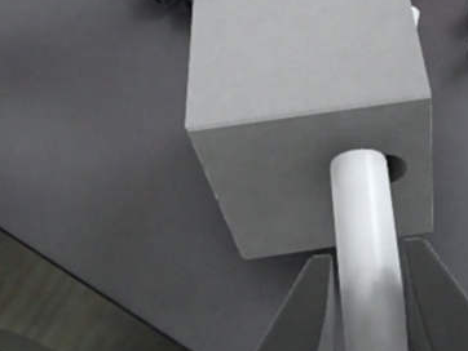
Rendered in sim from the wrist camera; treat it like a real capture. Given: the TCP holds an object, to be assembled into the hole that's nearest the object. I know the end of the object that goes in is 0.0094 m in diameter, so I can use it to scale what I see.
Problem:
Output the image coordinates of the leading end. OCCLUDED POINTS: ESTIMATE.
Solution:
(358, 160)

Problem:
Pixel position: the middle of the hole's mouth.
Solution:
(379, 170)

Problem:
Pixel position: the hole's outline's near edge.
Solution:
(377, 154)

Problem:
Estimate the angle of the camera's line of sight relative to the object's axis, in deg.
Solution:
65.8

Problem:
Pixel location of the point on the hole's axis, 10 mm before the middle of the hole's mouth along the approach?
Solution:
(386, 219)

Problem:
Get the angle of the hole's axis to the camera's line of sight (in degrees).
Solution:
57.2

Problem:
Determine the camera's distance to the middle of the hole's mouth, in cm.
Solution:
13.4 cm

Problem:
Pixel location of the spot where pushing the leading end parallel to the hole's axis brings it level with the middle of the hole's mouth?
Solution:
(356, 147)

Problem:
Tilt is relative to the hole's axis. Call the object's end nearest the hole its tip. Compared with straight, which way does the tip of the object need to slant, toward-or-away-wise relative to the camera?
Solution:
Away from the camera

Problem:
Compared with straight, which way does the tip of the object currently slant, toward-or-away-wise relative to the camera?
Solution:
Toward the camera

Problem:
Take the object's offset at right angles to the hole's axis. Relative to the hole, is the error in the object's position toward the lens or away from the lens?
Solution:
Toward the lens

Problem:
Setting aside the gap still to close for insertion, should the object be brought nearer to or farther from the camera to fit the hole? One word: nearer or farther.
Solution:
farther
